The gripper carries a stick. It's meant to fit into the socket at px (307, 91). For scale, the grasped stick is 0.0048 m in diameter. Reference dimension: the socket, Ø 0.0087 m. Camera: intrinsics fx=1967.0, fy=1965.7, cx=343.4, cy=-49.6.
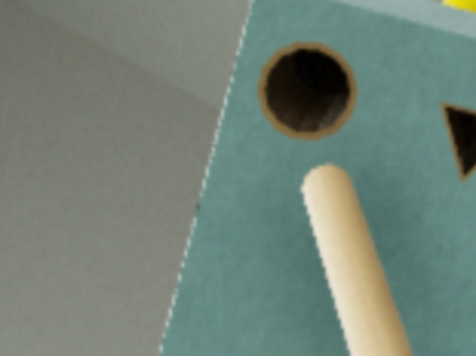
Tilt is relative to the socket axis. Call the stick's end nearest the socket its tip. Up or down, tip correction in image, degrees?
Down 18°
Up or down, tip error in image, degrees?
Up 18°
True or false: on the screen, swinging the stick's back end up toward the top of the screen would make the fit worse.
False
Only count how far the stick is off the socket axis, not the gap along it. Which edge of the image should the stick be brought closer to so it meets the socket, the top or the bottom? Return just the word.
top
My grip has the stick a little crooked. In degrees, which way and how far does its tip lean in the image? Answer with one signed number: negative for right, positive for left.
12°
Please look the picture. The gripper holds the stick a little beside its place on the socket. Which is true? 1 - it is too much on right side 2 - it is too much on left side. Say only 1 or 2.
1
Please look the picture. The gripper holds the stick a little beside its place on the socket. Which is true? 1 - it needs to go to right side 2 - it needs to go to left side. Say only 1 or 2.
2
